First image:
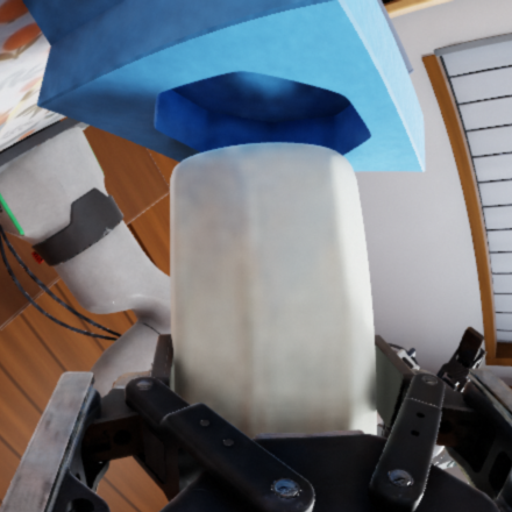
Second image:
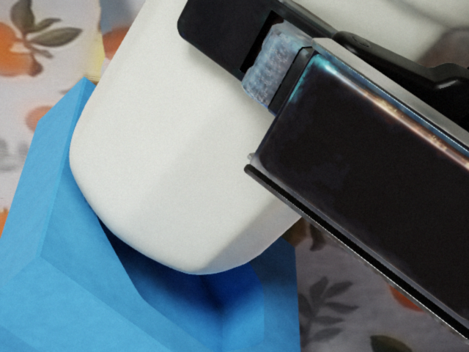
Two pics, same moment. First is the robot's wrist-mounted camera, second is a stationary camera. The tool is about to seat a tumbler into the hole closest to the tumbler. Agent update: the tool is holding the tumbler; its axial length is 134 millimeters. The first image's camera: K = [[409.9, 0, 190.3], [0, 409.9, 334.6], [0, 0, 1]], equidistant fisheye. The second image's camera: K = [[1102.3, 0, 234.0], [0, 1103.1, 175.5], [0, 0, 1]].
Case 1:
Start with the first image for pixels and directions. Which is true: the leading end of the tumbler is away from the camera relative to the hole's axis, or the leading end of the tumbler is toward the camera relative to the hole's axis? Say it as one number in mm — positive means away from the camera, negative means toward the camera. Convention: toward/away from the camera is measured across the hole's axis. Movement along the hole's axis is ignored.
19
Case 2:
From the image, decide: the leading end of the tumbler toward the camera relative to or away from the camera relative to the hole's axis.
away
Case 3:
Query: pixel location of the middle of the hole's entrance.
(259, 128)
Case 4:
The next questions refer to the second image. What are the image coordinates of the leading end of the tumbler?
(160, 193)
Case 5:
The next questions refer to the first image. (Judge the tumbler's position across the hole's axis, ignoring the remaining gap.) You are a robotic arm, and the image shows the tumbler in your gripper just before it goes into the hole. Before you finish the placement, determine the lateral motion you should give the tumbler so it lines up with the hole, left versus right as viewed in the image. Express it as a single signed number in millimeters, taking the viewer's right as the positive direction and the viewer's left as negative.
-1 mm
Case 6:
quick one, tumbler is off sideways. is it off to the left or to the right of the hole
to the right
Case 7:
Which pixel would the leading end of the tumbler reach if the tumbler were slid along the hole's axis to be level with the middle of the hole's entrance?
(260, 148)
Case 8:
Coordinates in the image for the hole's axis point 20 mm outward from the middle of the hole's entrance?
(255, 184)
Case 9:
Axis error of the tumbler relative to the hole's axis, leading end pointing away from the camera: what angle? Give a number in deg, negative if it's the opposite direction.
-6.8
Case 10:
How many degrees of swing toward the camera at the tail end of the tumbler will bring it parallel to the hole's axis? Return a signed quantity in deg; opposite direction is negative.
6.8
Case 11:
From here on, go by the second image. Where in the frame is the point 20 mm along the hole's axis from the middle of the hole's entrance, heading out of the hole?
(230, 215)
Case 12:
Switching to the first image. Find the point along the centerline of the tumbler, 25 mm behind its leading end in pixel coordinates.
(264, 228)
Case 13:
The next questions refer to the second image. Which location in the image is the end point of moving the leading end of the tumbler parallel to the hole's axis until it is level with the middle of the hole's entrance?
(147, 205)
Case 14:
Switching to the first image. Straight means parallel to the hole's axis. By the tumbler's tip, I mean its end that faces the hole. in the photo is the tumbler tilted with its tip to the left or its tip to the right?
left
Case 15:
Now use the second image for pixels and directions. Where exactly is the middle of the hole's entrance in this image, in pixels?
(185, 253)
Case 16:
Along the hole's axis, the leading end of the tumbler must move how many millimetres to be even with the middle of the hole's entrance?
6 mm
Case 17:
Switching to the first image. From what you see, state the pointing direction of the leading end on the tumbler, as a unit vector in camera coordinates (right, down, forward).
[-0.08, -0.98, -0.20]
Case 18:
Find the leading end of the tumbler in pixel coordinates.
(259, 162)
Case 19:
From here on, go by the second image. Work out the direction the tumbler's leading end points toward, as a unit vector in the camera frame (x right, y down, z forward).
[-0.55, 0.65, 0.52]
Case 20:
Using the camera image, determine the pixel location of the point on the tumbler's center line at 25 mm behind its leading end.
(204, 139)
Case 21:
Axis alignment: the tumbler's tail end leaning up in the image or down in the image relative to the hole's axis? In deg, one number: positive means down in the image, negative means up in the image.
-7.8
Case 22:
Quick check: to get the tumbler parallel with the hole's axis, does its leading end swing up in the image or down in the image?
up
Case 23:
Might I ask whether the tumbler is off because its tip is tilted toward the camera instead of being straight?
No
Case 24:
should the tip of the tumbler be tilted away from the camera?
no
